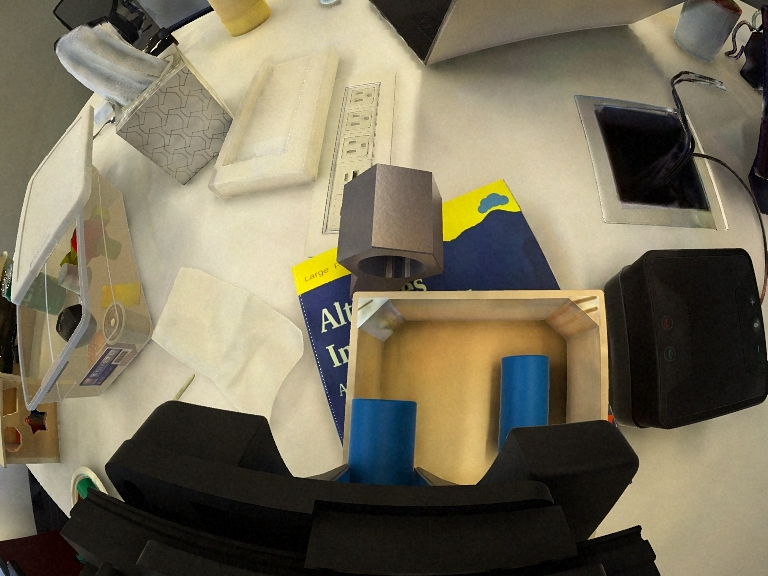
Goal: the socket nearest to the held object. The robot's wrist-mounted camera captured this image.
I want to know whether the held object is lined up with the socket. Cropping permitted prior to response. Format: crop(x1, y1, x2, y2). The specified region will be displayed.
crop(250, 170, 630, 550)
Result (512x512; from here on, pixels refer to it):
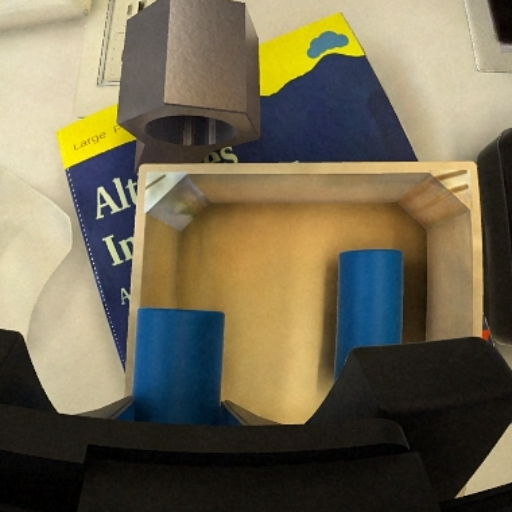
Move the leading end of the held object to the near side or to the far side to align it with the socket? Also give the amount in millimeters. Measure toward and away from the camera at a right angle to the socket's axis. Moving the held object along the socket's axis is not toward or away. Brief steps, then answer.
Leading end at (181, 309), socket at (190, 131)
Gap along the axis ≈ 63.0 mm
Pushed straight in, it lands at (189, 129)
Its miss has a component of 2.0 px to the near side
Scale that way ≈ 0.89 px/mm
Offset = 2.0 / 0.89 = 2.2 mm
Answer: 2.2 mm to the far side
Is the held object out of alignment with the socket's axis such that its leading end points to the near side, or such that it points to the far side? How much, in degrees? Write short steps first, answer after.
If it were straight, the held object would be seen about 93° from end-on
It's seen about 89° from end-on
Its rear end leans 93 - 89 = 4° to the near side, so its leading end points to the far side
Answer: 4° to the far side
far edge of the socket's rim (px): (189, 145)
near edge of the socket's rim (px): (191, 115)
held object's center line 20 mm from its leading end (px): (177, 368)
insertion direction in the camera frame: [0.04, -0.96, 0.26]
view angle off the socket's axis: 71°
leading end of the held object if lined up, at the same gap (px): (182, 309)
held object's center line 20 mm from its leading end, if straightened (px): (178, 367)
